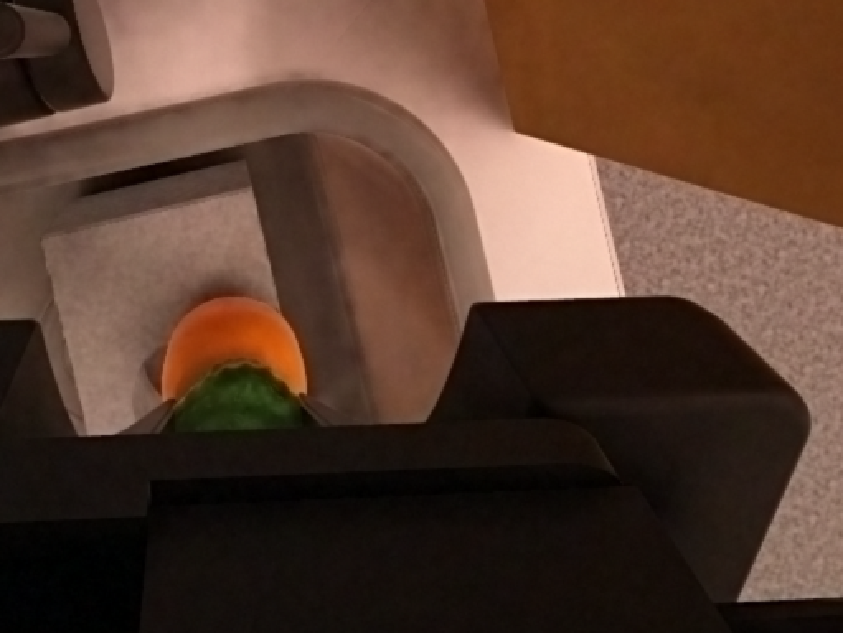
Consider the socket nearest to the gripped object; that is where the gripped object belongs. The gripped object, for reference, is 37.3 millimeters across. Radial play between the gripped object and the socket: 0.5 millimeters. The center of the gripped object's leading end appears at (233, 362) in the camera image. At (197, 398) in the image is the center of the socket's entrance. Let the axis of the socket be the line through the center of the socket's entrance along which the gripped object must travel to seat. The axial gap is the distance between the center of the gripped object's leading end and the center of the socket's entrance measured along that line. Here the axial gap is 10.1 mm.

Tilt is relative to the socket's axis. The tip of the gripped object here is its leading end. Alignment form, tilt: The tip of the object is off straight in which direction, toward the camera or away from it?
The tip is off straight by 4.0° away from the camera.

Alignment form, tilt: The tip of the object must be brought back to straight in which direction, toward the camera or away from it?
The tip must be brought back 4.0° toward the camera.

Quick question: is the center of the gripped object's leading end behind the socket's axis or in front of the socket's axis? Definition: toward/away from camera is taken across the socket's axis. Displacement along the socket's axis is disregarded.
in front

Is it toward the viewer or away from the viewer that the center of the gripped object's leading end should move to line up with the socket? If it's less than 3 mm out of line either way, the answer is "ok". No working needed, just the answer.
away

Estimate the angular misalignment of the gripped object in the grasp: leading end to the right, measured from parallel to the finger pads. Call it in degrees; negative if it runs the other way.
+0.8

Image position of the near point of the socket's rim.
(198, 333)

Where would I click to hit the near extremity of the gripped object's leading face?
(234, 294)

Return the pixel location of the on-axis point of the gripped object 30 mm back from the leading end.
(235, 420)

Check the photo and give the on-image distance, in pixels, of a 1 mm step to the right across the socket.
3.4

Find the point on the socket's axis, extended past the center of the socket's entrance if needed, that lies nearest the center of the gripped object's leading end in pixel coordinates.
(195, 419)

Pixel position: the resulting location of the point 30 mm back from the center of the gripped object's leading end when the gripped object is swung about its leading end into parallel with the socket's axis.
(235, 429)
